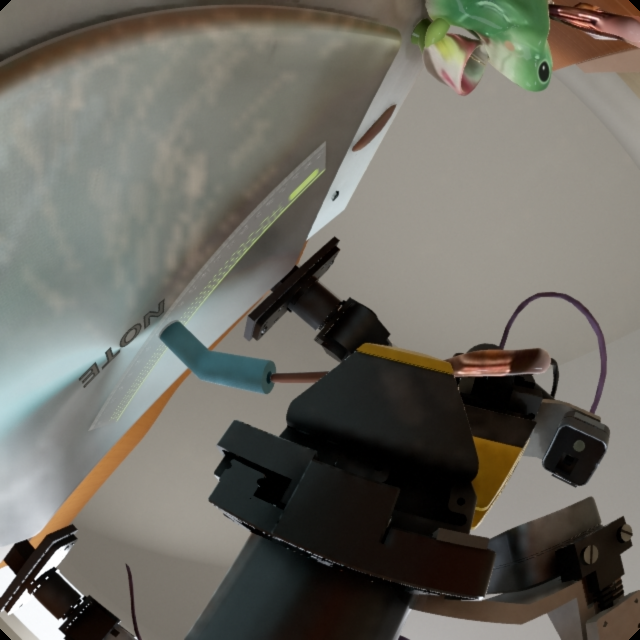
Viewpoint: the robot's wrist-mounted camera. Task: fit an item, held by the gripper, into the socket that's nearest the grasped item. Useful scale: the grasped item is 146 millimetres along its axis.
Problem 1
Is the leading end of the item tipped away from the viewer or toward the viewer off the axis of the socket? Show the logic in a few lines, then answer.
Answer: If it were straight, the item would be seen about 66° from end-on
It's seen about 78° from end-on
Its tail end leans 78 - 66 = 12° away from the viewer, so its leading end points toward the viewer
Answer: Toward
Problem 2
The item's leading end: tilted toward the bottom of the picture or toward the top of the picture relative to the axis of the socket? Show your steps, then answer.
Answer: Leading end at (270, 377)
50 mm back along its center line: (376, 376)
If it were straight, that would be at (376, 394)
The difference has a component of 17.7 px toward the top of the picture
At about 2.22 px/mm, that's 17.7 / 2.22 = 8.0 mm
Its tail end leans asin(8.0 / 50) = 9° that way, so its leading end points toward the bottom of the picture
Answer: Down
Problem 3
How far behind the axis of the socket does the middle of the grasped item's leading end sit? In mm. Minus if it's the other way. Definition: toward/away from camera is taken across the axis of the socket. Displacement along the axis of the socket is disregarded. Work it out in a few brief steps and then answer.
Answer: Leading end at (270, 377), socket at (269, 377)
Gap along the axis ≈ 1.3 mm
Pushed straight in, it lands at (267, 377)
Its miss has a component of 1.6 px toward the viewer
Scale that way ≈ 0.85 px/mm
Offset = 1.6 / 0.85 = 1.9 mm
Answer: -1.9
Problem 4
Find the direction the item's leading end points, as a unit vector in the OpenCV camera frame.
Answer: [-1.00, 0.02, 0.05]
